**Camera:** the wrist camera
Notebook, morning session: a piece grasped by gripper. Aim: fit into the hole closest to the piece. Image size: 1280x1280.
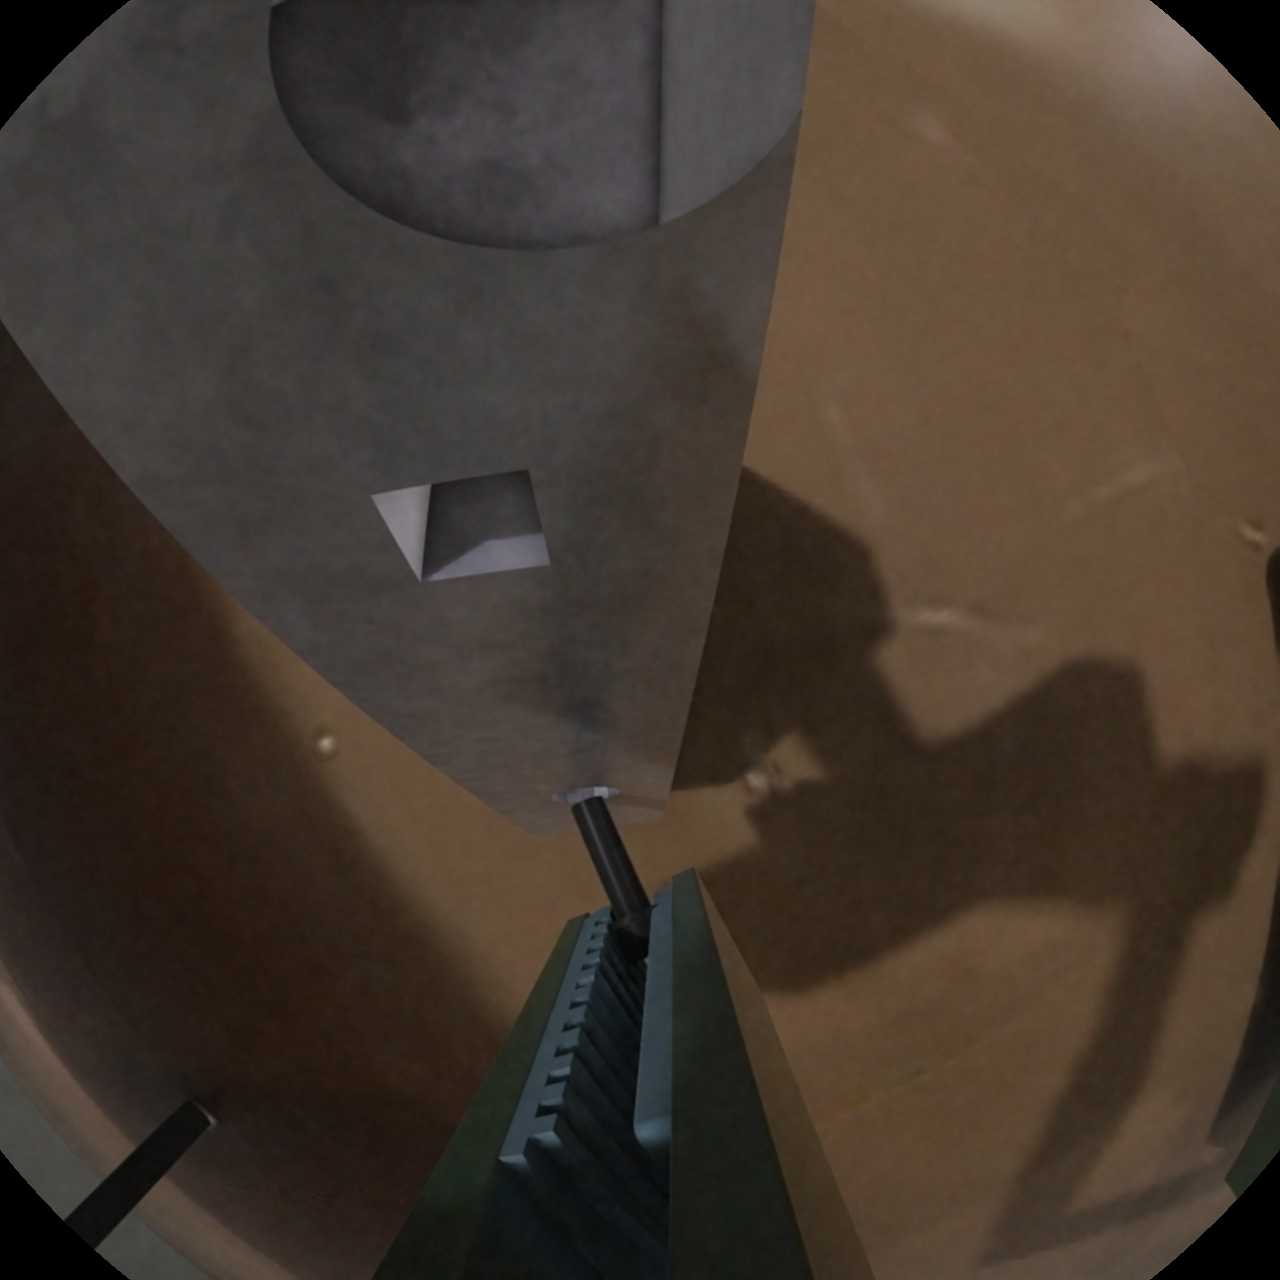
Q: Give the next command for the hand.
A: Tilt the piece's back end 16° to the left and 4° away from the viewer, pivoting on its leading end. Shift the piece 2 mm away from the viewer. Then slide it straight in.
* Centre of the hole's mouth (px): [585, 795]
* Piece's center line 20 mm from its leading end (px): [644, 933]
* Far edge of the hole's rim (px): [586, 801]
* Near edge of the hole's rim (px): [584, 788]
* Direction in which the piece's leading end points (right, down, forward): [-0.40, -0.79, 0.46]
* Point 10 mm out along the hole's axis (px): [593, 863]
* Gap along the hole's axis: 2 mm
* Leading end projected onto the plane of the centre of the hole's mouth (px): [585, 792]
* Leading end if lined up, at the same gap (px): [586, 805]
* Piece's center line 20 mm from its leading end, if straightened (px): [603, 944]
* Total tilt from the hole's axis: 17°
